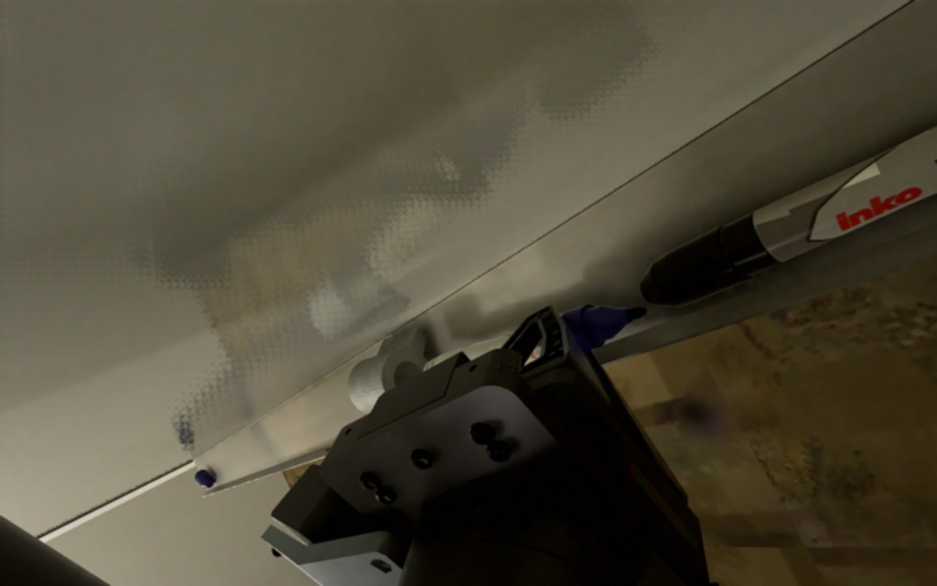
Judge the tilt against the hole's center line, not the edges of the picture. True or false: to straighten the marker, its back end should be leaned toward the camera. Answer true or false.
true

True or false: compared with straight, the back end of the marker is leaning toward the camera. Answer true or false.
false

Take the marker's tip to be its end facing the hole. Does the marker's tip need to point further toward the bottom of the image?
No

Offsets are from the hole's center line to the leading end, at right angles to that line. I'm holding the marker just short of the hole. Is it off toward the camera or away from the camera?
It's off away from the camera.
